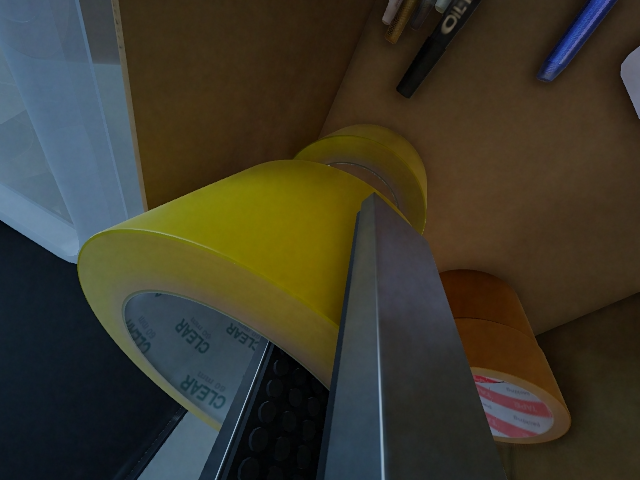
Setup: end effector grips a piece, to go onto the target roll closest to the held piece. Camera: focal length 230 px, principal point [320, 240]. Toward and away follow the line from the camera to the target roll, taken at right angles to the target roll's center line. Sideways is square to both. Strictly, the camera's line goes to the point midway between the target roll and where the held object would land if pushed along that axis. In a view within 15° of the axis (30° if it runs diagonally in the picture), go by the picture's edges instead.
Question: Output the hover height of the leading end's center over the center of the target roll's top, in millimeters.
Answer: 80.5

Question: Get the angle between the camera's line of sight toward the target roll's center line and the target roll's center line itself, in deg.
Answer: 31

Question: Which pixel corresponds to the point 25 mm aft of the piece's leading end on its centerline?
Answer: [284, 311]

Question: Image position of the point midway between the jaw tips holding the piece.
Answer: [354, 257]

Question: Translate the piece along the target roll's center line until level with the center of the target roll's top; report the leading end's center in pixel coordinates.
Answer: [348, 212]

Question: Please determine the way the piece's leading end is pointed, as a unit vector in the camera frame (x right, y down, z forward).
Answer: [0.35, -0.50, 0.79]

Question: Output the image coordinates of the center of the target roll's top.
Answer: [344, 216]

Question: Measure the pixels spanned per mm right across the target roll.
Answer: 1.2

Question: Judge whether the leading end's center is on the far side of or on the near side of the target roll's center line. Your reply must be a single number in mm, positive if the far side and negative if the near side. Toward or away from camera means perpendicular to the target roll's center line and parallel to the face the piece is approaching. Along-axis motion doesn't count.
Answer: -5.3

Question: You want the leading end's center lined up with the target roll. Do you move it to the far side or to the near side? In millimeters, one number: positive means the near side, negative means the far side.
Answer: -5.3

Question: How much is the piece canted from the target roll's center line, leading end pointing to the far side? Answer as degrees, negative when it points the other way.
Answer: 1

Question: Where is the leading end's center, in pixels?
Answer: [306, 275]
